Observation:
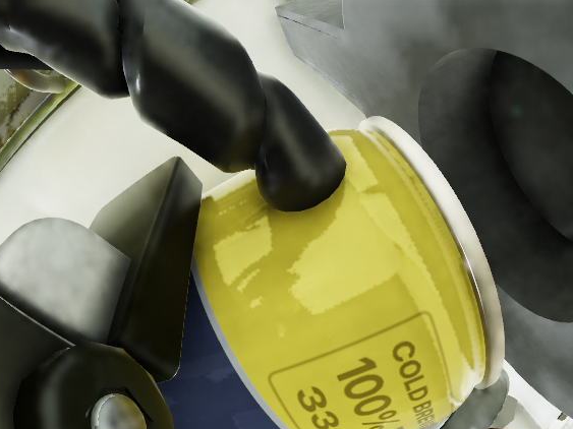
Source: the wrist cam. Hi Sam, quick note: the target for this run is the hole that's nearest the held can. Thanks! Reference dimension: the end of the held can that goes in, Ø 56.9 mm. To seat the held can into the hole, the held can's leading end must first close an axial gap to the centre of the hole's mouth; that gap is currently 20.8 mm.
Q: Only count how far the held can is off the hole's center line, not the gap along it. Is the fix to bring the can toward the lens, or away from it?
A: Toward the lens, 1 mm.
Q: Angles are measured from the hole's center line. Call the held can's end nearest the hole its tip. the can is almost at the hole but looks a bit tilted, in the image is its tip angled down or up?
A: its tip is angled down.
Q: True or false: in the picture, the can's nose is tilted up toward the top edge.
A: False
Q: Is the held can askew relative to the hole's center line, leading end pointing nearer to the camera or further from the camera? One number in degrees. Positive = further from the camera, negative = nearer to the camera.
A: -8
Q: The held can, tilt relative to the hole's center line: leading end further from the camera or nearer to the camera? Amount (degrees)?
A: Nearer, 8 deg
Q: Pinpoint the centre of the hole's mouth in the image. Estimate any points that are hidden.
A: (506, 196)
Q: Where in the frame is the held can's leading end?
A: (431, 250)
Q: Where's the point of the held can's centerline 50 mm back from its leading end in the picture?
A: (207, 346)
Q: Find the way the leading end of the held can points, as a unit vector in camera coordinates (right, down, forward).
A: [0.86, -0.42, -0.28]
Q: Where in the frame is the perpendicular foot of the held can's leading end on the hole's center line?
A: (432, 247)
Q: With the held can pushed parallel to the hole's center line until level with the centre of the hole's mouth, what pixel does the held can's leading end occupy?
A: (504, 200)
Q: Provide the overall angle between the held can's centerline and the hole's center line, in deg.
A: 10 deg
